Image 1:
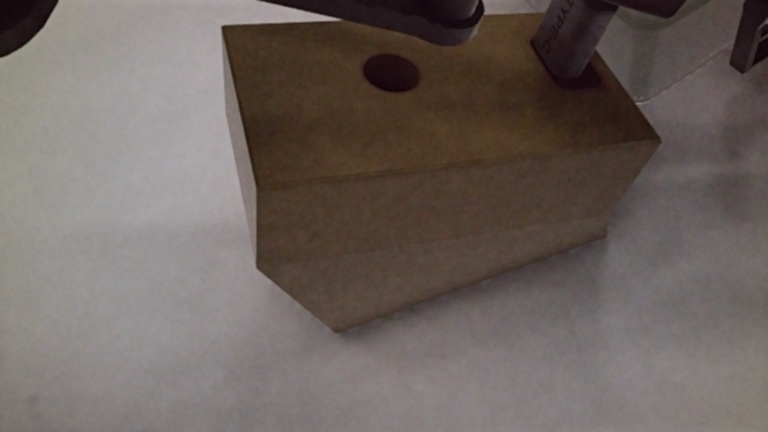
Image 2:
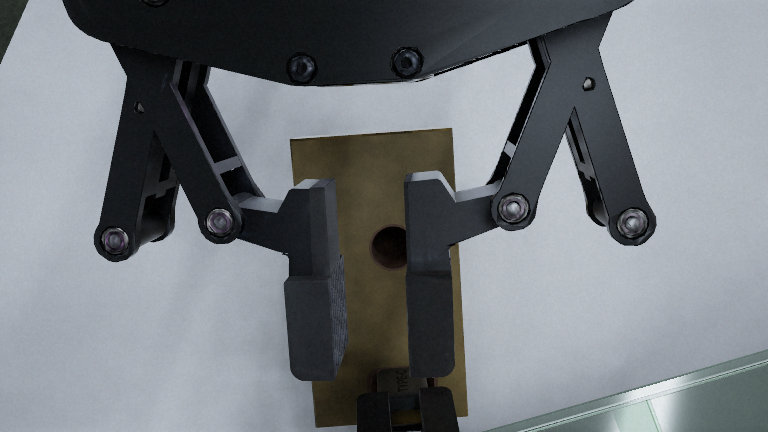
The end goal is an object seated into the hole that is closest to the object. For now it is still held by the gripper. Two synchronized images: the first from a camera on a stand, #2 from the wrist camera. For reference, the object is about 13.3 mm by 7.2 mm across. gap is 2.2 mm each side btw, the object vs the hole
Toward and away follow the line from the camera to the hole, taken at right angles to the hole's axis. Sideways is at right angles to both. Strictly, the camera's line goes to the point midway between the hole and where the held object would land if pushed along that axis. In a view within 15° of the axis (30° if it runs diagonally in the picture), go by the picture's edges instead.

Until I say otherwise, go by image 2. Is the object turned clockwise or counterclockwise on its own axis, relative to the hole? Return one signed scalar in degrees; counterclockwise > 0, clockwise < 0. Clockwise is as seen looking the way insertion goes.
0
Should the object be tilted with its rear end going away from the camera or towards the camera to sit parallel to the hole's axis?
Towards
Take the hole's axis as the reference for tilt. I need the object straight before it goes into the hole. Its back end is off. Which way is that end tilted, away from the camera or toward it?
Away from the camera.
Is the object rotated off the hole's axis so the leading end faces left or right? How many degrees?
0°
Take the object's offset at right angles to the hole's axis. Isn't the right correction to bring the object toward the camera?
No
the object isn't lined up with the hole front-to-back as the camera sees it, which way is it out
forward, toward the camera
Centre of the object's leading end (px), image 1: (555, 57)
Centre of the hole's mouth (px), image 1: (565, 61)
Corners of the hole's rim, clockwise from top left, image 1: (525, 37), (570, 34), (607, 86), (559, 90)
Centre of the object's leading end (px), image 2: (401, 379)
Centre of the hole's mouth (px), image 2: (402, 388)
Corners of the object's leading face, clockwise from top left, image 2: (376, 369), (424, 365), (426, 390), (378, 393)
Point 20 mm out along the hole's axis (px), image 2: (406, 420)
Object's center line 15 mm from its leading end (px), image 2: (404, 405)
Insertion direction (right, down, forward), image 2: [-0.02, -0.15, 0.99]
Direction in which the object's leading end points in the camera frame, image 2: [-0.03, -0.21, 0.98]
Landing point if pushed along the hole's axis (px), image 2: (401, 377)
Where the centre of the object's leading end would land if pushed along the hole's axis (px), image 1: (553, 63)
